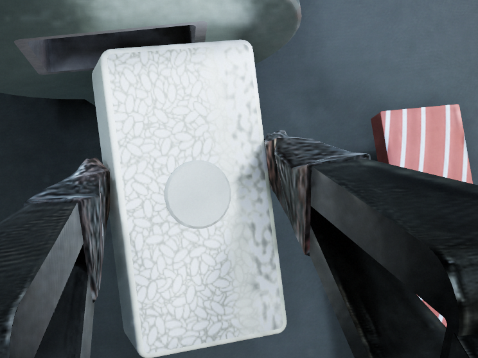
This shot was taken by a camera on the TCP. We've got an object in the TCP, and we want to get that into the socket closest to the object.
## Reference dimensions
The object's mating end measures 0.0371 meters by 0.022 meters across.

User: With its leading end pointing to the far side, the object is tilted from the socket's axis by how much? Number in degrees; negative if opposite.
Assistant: -8
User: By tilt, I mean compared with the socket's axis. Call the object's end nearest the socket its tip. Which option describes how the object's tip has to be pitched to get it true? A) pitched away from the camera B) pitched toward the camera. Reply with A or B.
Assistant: A
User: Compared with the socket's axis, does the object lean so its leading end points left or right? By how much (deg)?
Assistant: Left, 1°
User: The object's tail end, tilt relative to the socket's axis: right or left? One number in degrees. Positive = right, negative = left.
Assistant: 1
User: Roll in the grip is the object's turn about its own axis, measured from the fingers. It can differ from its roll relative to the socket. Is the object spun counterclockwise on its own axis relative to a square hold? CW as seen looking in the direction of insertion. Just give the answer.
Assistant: No
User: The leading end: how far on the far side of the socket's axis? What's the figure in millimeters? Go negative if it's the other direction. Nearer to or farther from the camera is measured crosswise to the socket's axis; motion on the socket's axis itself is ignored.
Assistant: -1
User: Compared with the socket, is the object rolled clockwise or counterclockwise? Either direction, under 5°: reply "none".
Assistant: Clockwise
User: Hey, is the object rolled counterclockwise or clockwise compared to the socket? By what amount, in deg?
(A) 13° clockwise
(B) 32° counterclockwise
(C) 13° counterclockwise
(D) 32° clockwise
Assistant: A
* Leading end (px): (168, 53)
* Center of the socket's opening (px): (116, 50)
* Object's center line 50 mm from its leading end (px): (193, 251)
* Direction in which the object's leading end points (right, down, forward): [-0.13, -0.99, 0.01]
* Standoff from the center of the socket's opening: 2 mm
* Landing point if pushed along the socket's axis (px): (167, 44)
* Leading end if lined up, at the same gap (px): (117, 58)
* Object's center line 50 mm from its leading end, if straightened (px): (190, 254)
